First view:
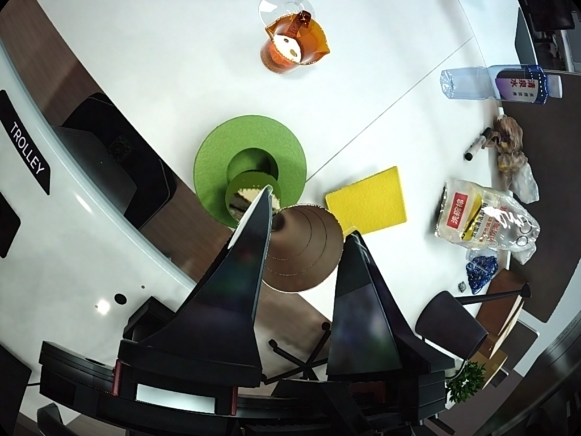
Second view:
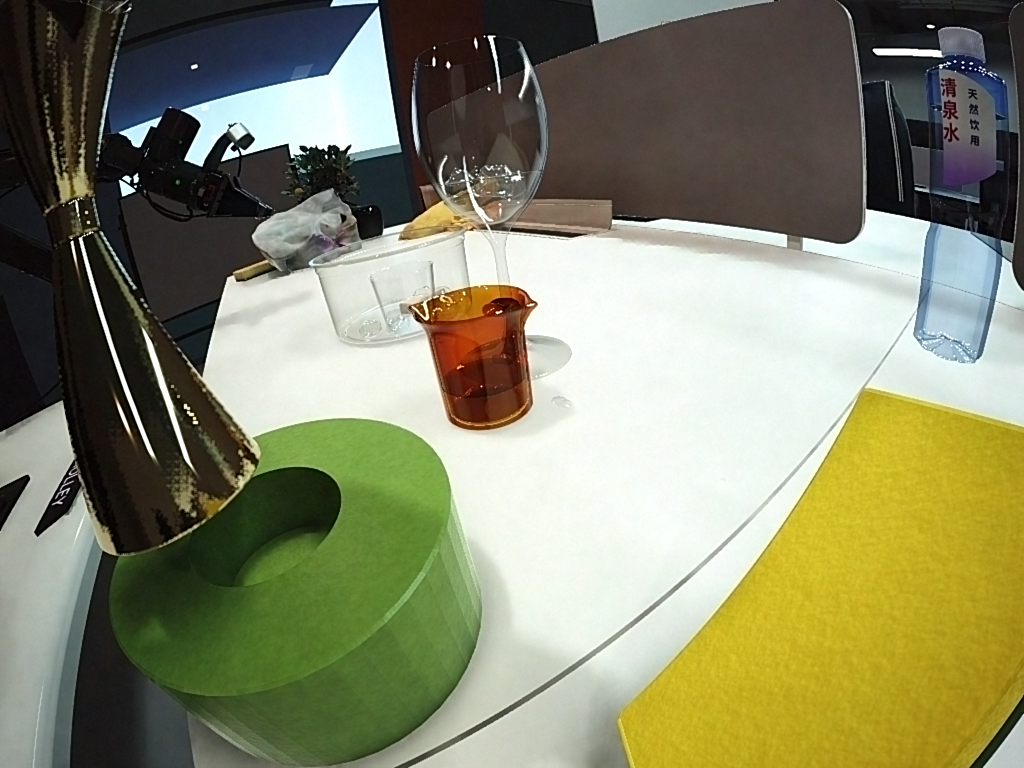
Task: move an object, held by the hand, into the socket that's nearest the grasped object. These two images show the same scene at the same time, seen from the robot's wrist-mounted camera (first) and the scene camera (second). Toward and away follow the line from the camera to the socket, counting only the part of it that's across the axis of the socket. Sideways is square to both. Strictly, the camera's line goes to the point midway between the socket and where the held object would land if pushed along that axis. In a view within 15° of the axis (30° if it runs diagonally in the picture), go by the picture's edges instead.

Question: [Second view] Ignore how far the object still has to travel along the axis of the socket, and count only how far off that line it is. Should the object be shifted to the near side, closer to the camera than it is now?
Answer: No

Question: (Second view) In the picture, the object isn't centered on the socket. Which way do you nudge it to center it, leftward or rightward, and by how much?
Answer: Rightward, 17.6 mm

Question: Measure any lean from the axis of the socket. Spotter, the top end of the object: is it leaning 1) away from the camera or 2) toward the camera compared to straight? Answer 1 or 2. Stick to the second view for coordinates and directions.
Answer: 1

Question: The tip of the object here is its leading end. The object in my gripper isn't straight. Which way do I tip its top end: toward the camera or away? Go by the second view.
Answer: Toward the camera.
